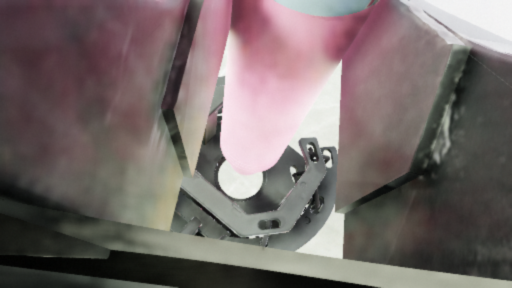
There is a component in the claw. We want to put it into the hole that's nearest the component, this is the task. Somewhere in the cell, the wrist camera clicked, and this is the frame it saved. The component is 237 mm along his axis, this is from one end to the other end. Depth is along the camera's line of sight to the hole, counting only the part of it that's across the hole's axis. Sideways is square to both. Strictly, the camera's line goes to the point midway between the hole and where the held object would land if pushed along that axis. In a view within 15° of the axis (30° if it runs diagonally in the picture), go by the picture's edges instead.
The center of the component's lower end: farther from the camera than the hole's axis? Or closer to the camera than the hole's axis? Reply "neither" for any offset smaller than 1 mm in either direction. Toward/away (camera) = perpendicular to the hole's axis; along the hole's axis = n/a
farther

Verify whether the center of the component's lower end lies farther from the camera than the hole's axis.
yes

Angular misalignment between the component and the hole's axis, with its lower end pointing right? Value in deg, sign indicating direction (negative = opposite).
1

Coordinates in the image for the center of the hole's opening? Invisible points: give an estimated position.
(240, 175)

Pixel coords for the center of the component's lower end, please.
(245, 162)

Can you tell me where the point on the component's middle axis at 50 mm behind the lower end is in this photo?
(255, 133)

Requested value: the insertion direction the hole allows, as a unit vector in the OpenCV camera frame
[-0.14, 0.33, 0.94]

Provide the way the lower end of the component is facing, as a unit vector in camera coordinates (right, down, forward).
[-0.12, 0.32, 0.94]

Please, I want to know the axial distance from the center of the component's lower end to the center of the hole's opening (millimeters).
11.2 mm

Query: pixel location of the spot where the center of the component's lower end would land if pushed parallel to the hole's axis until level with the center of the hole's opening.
(243, 167)
